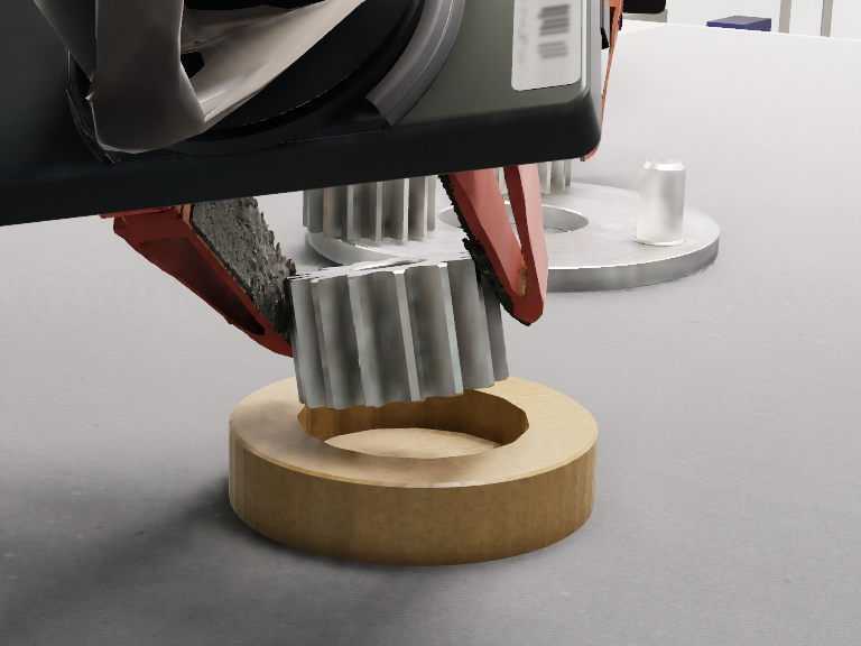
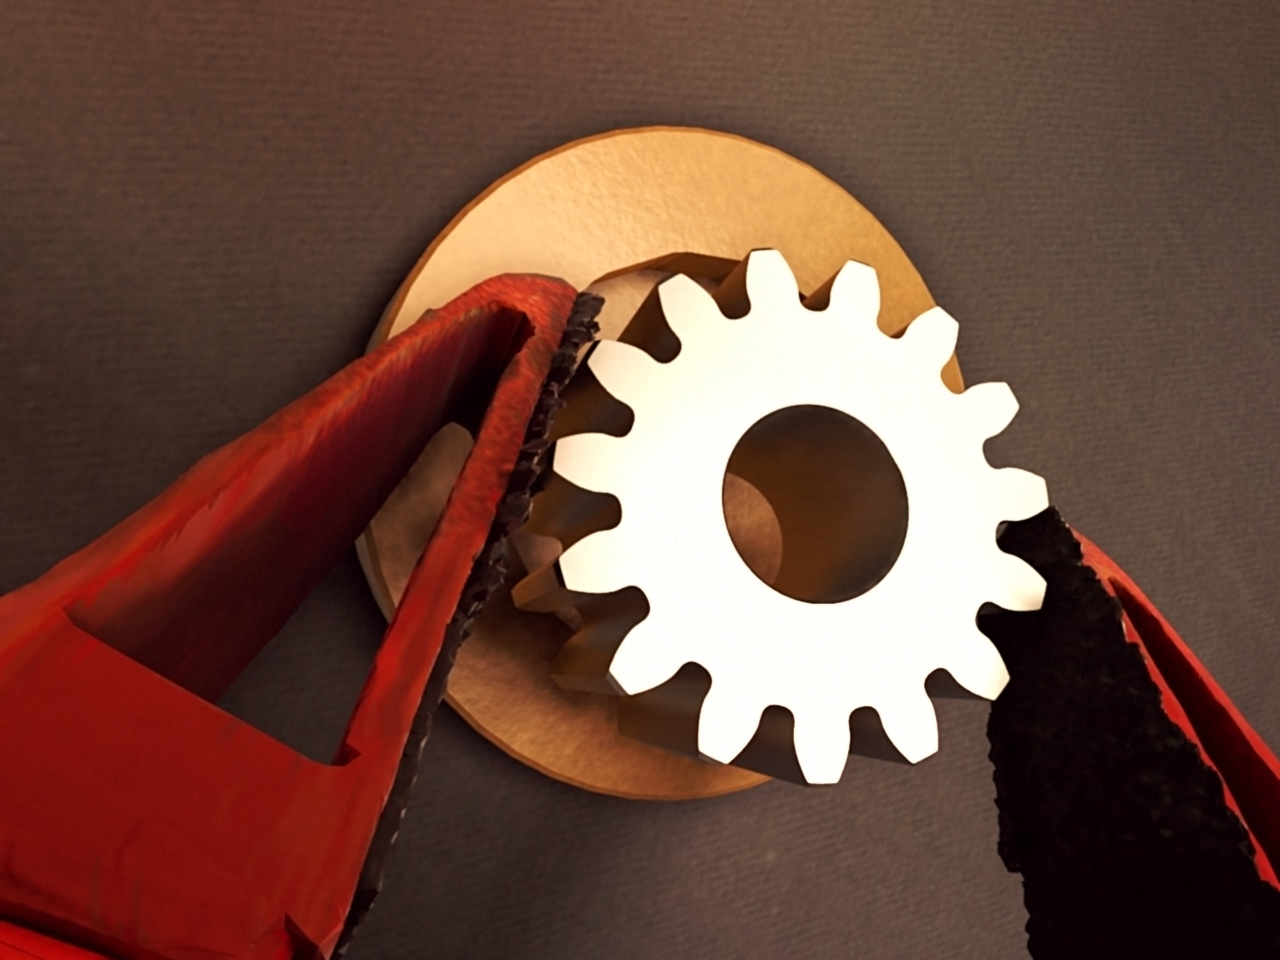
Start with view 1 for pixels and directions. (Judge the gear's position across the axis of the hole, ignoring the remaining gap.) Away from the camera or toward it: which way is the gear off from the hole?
toward
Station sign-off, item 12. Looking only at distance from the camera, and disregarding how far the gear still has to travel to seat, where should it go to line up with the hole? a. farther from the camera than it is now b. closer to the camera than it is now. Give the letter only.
a
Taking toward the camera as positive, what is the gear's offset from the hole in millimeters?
8.6 mm
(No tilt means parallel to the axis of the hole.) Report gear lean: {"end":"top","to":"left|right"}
{"end":"top","to":"left"}
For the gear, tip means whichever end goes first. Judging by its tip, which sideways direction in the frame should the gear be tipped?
Left
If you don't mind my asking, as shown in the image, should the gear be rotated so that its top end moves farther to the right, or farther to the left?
Its top end should move 9° farther to the right.
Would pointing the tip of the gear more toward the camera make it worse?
Yes
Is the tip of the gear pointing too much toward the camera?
Yes
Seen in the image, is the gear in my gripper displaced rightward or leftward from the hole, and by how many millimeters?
Leftward, 2.0 mm
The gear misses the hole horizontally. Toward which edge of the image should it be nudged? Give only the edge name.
right
